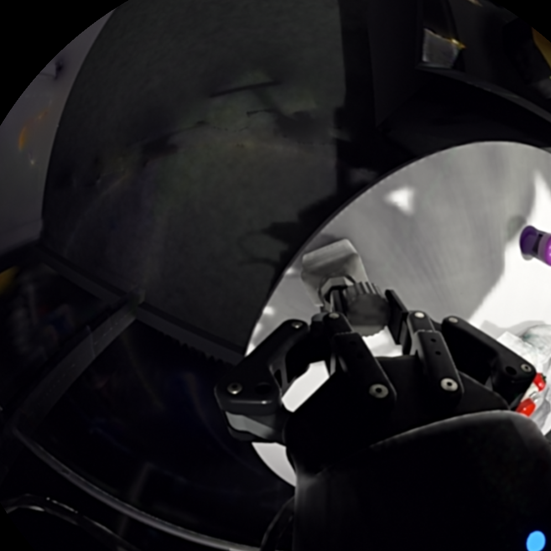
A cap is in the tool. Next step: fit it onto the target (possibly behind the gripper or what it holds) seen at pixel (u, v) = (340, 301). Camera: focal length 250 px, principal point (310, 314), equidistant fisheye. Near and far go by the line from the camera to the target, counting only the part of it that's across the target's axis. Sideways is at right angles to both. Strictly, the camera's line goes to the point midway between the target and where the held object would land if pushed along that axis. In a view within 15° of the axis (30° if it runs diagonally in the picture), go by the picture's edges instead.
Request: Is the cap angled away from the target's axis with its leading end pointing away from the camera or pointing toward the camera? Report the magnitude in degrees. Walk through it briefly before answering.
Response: If it were straight, the cap would be seen about 28° from end-on
It's seen about 28° from end-on
Its tail end leans 28 - 28 = 0°
Answer: 0°

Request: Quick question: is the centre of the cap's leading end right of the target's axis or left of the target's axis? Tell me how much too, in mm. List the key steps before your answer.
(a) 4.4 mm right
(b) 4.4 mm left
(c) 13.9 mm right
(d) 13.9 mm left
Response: Leading end at (361, 303), target at (340, 301)
Gap along the axis ≈ 8.9 mm
Pushed straight on, it lands at (359, 298)
Its miss has a component of 19.2 px right
Scale that way ≈ 1.38 px/mm
Offset = 19.2 / 1.38 = 13.9 mm
Answer: c
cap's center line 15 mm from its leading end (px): (365, 313)
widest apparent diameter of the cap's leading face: 48 px
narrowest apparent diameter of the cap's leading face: 42 px
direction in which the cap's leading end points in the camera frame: [0.01, -0.47, 0.88]
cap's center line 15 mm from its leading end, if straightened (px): (366, 313)
